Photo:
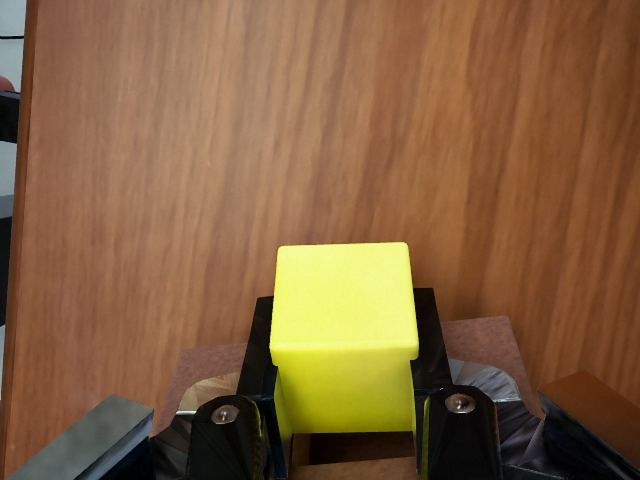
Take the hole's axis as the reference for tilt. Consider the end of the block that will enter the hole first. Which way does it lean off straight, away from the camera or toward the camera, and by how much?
Away from the camera, 10.6°
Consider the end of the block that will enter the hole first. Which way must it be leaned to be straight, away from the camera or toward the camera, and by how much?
Toward the camera, 10.6°
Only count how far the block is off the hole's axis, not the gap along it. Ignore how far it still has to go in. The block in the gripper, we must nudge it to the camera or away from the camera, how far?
To the camera, 4 mm.
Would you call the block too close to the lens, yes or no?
No
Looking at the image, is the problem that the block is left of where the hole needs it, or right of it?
It's left of it.
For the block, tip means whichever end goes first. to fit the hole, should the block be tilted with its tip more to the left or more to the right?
right
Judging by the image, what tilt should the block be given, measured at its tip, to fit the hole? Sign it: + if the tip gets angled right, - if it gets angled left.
5.0°
